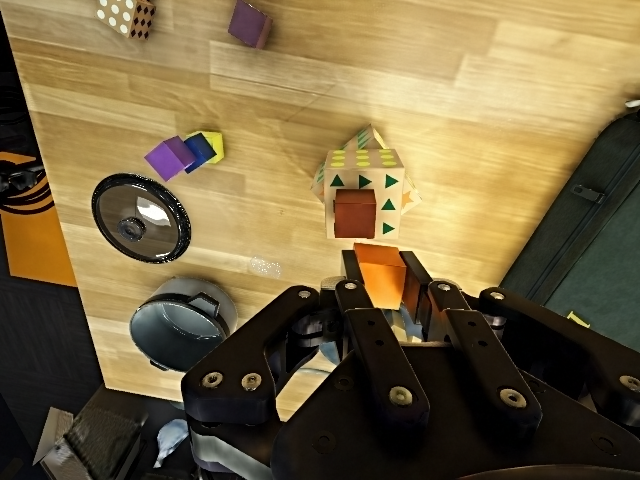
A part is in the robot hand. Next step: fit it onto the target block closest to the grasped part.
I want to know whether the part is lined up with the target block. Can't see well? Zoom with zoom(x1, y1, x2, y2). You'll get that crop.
zoom(310, 180, 450, 320)
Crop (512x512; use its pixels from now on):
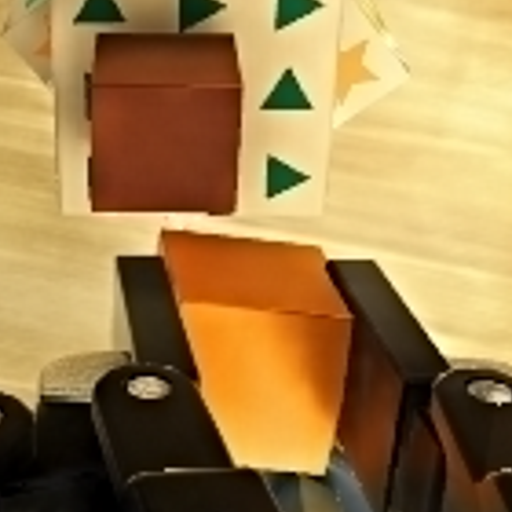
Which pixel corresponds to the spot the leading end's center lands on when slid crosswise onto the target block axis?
(165, 222)
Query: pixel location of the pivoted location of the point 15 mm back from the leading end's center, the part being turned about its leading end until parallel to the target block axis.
(231, 365)
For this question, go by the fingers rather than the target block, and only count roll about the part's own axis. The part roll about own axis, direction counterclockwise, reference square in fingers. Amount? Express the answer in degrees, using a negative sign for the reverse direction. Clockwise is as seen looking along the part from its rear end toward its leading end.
-6
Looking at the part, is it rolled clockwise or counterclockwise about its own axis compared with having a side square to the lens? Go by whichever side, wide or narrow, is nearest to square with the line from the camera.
clockwise
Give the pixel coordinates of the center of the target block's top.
(164, 151)
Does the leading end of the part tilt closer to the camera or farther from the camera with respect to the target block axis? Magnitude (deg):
7° farther
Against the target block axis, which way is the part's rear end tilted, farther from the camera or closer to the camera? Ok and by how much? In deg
7° closer
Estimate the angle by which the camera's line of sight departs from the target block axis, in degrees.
26
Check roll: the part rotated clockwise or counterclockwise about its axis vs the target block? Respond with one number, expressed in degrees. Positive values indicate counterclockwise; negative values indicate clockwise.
-9
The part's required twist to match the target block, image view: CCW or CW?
CCW
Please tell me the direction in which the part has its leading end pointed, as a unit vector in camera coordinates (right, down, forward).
[-0.01, -0.38, 0.93]
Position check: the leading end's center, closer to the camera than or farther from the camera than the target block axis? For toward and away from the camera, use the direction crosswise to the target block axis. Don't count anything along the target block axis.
farther
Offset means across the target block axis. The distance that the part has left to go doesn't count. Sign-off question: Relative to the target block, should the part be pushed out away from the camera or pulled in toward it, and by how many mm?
In toward the camera, 16.3 mm
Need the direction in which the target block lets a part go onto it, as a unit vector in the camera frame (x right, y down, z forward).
[0.09, -0.49, 0.87]
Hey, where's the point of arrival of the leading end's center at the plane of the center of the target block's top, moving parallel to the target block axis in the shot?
(218, 231)
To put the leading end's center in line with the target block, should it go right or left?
left
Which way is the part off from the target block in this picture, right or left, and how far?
Right, 8.4 mm
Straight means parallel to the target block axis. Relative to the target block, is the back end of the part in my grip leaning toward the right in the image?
Yes
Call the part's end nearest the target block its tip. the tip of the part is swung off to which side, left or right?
left
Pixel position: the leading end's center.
(225, 308)
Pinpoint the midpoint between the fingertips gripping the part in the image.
(240, 315)
